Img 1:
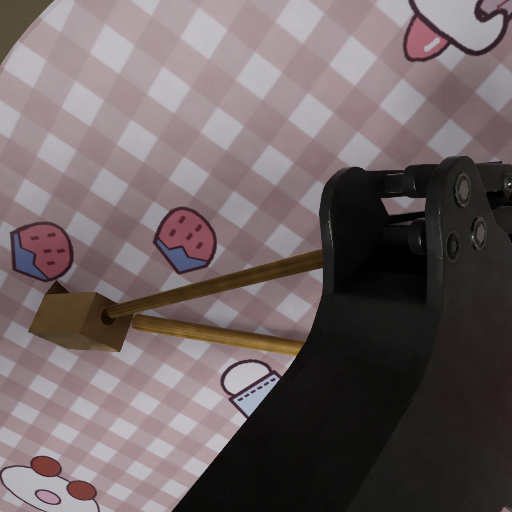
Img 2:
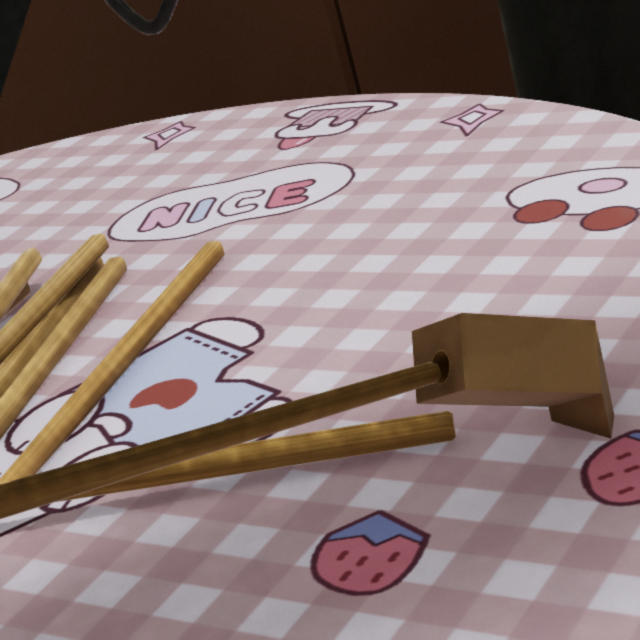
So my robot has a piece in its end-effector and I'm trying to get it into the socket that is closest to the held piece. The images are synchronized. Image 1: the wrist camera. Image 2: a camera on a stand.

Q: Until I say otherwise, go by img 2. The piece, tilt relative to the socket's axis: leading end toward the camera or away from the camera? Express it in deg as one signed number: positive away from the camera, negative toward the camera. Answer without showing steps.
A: -5
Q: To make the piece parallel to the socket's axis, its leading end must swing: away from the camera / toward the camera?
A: Away
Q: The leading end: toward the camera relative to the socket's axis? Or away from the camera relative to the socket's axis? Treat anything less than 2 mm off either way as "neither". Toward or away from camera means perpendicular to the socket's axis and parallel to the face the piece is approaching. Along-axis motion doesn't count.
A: neither
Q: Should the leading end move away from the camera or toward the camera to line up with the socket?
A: Away
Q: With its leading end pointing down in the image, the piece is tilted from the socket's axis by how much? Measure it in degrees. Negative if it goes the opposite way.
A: -17
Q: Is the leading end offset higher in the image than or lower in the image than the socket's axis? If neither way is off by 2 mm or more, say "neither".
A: neither
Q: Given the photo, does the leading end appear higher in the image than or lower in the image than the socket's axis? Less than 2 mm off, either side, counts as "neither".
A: neither
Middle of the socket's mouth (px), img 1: [108, 316]
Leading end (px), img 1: [109, 312]
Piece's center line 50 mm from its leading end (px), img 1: [215, 285]
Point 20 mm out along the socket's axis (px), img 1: [139, 316]
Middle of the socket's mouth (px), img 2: [440, 367]
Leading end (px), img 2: [437, 371]
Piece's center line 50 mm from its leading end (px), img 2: [242, 429]
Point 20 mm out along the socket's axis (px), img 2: [367, 364]
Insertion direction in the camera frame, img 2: [0.88, 0.04, 0.48]
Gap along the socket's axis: 2.0 mm
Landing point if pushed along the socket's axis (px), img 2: [444, 371]
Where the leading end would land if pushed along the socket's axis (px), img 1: [107, 312]
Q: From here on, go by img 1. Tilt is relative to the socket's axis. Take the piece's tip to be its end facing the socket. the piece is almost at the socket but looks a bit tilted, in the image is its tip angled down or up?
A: its tip is angled down.
